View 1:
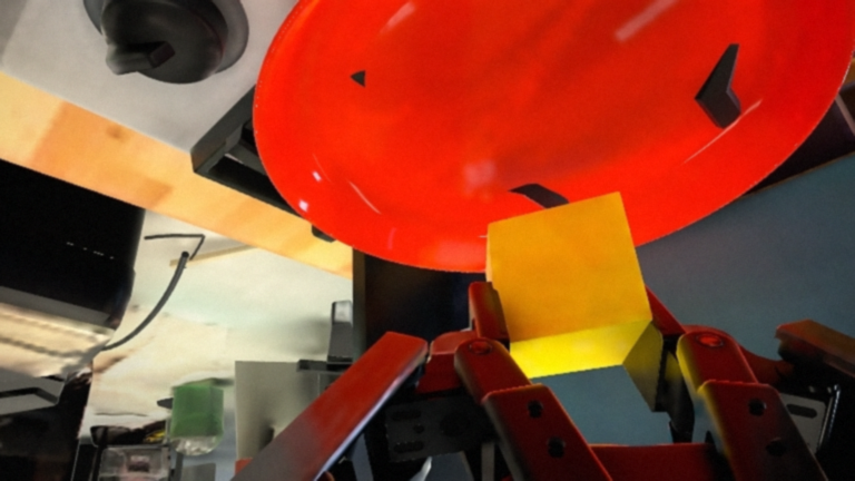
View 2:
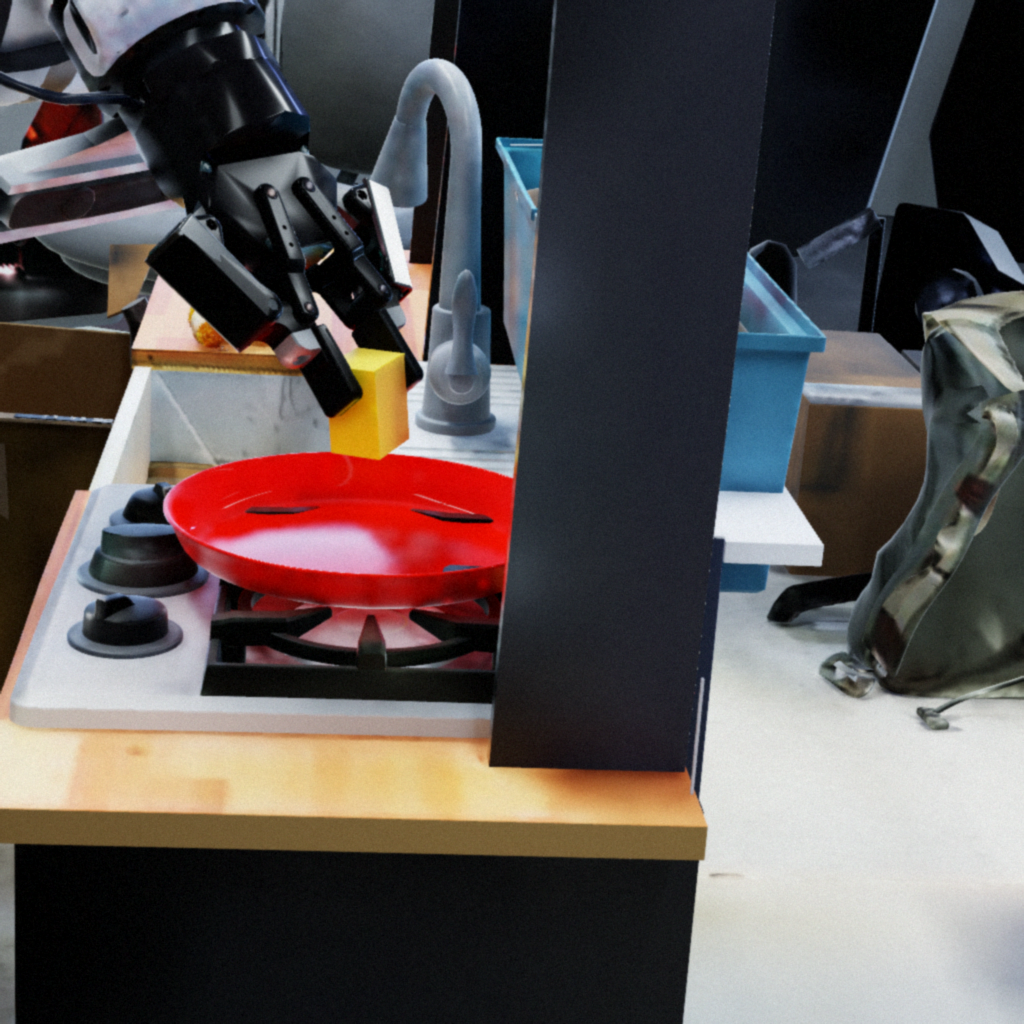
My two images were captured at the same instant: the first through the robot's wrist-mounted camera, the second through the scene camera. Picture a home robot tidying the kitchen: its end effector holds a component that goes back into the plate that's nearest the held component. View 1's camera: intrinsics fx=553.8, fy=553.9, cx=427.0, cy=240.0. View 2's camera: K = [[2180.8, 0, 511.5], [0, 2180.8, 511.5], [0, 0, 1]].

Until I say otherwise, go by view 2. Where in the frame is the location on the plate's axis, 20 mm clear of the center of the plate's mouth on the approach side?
[368, 466]
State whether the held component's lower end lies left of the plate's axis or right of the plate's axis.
Right
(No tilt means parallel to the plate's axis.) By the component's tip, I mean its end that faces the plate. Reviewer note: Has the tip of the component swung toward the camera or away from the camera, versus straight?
The tip has swung 2° toward the camera.
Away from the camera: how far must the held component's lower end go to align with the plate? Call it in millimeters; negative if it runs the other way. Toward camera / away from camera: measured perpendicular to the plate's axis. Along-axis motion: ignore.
1.9
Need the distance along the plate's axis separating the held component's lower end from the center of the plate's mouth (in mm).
30.1
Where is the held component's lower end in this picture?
[370, 446]
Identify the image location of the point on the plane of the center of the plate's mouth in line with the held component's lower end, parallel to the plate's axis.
[367, 509]
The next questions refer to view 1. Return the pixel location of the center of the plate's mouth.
[535, 154]
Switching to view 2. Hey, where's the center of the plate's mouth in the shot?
[366, 508]
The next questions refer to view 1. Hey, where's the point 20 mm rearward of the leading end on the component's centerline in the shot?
[554, 290]
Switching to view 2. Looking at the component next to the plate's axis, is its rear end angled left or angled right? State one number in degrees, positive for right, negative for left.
-6
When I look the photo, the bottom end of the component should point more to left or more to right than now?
left
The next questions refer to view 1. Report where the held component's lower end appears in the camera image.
[545, 235]
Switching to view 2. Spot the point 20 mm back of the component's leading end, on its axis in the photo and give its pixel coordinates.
[368, 402]
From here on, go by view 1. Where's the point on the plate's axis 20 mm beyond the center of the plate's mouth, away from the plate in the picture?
[545, 204]
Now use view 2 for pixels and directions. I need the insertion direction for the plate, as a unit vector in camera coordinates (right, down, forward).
[-0.06, 0.95, 0.30]
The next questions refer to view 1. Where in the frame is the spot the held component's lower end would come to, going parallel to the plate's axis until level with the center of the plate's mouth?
[532, 158]
